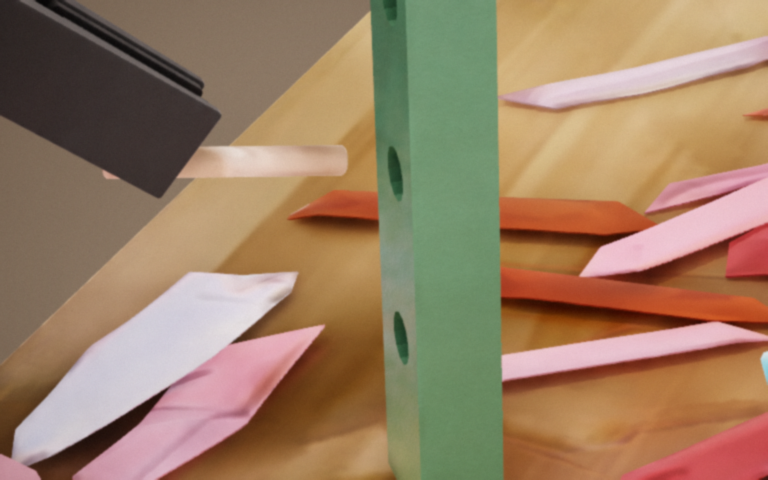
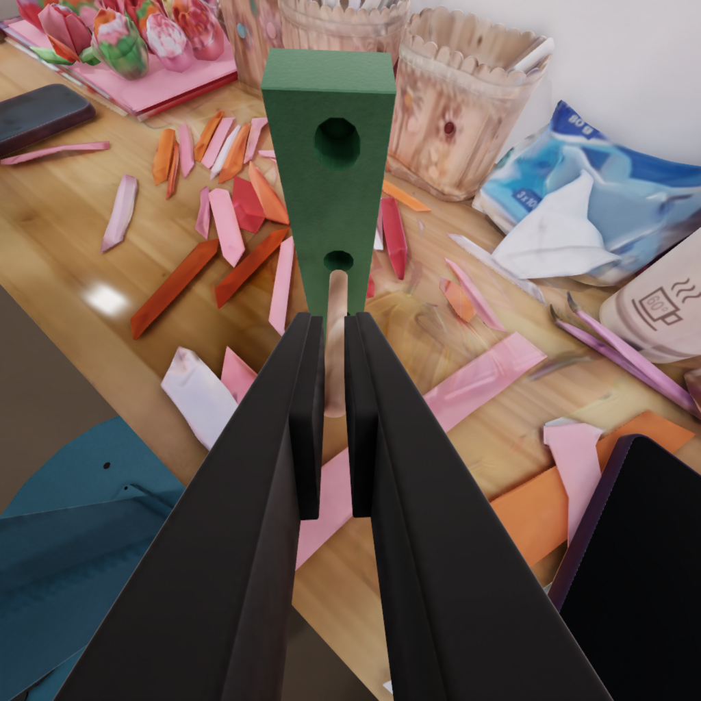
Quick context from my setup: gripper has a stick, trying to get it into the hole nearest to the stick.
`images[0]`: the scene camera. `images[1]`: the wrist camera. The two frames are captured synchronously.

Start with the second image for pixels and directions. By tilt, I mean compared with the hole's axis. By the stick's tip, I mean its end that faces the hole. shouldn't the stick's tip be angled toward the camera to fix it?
yes

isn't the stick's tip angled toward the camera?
no

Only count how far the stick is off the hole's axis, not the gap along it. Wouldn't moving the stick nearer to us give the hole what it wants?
No

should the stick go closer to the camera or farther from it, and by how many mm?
farther from the camera, 5.5 mm

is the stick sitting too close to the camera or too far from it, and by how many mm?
too close to the camera, 5.5 mm
